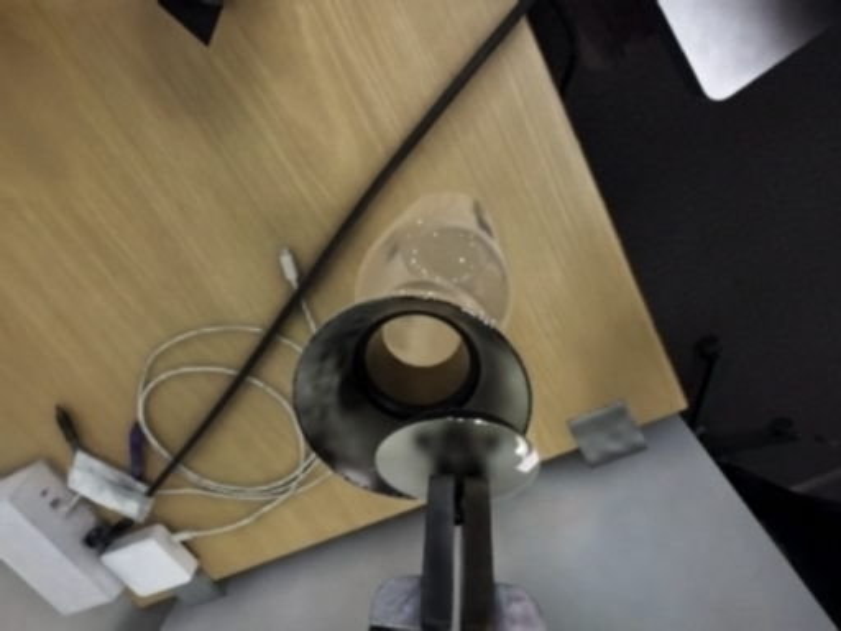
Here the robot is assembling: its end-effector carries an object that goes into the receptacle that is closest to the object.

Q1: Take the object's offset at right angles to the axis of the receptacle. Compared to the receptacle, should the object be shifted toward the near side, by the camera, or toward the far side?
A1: Toward the near side, 6 mm.

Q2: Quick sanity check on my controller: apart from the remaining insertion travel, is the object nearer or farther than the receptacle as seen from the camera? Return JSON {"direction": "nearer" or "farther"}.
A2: {"direction": "farther"}

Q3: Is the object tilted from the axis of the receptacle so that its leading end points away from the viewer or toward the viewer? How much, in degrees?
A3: 19 degrees toward

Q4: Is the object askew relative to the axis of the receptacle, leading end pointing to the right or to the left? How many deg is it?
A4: 3 degrees left
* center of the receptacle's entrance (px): [411, 407]
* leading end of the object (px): [456, 446]
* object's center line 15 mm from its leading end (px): [456, 490]
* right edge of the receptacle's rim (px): [527, 419]
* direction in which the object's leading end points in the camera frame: [0.05, -0.67, 0.74]
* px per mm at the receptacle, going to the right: 2.9
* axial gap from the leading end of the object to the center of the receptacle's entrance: 1.0 cm
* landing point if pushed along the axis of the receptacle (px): [456, 426]
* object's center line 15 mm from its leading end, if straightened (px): [455, 479]
